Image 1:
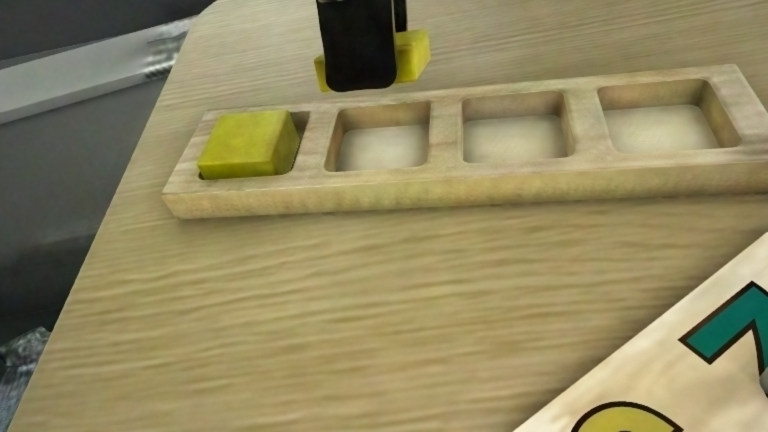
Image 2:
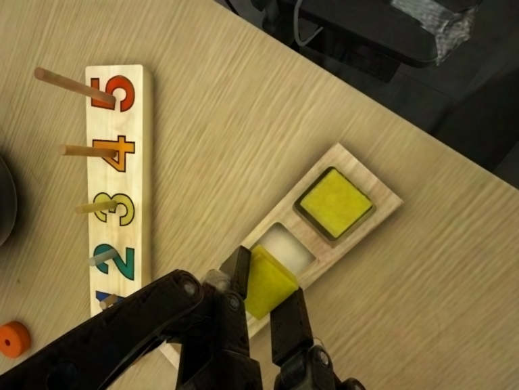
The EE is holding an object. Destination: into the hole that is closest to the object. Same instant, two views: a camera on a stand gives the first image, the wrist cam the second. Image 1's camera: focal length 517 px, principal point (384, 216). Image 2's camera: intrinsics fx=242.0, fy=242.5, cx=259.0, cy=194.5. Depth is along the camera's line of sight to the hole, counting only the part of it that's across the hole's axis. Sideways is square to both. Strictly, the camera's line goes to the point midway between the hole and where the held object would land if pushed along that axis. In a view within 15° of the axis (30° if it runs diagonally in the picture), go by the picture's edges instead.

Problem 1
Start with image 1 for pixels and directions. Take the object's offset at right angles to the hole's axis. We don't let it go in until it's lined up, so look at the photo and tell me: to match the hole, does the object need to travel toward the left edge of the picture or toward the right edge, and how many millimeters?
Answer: Toward the left edge, 4 mm

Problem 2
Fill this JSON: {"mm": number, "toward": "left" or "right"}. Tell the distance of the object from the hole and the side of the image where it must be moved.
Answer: {"mm": 4, "toward": "left"}

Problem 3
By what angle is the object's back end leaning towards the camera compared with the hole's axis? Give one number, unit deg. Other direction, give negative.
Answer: -20

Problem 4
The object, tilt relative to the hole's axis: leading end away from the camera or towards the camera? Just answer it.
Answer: towards

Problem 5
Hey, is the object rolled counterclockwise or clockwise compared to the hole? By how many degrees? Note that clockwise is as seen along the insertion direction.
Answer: clockwise, 4 degrees

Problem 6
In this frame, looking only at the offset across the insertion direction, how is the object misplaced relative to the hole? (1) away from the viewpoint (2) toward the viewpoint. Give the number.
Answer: 2

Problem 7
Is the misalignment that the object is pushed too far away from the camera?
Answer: No
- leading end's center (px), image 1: (378, 75)
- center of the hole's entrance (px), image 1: (379, 134)
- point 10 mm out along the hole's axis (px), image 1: (374, 113)
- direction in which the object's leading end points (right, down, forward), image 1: [0.17, 0.88, 0.45]
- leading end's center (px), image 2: (258, 277)
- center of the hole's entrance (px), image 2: (279, 259)
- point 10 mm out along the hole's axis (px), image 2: (276, 264)
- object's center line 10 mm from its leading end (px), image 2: (259, 288)
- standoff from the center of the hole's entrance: 29 mm
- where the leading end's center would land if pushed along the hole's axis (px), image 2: (268, 259)
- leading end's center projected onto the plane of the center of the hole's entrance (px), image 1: (391, 141)
